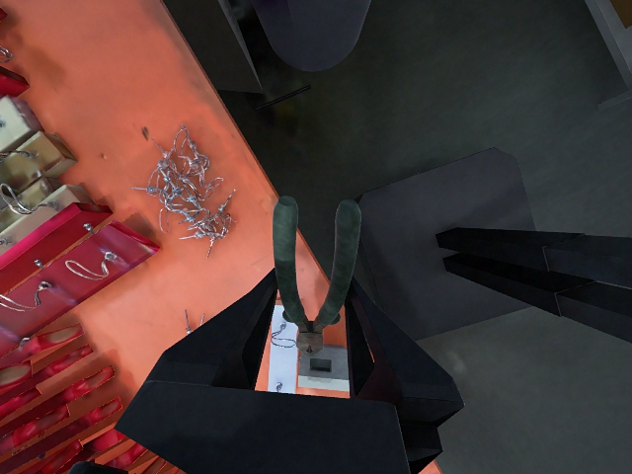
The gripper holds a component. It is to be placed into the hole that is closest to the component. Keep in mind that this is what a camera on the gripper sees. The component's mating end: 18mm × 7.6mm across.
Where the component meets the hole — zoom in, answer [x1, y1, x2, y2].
[260, 300, 360, 400]
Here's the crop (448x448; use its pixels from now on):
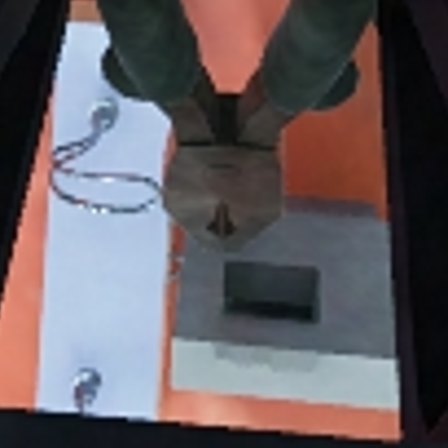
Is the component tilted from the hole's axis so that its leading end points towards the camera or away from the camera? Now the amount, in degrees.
away, 10.4 degrees
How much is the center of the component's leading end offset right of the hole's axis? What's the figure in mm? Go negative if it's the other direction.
-12.5
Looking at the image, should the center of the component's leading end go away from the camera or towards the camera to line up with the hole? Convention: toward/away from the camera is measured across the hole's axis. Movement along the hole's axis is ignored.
towards
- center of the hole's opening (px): (271, 290)
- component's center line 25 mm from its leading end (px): (223, 191)
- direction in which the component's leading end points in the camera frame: [-0.05, 0.78, 0.62]
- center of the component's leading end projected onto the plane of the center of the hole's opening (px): (218, 276)
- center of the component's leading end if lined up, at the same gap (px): (275, 254)
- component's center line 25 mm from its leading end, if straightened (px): (225, 169)
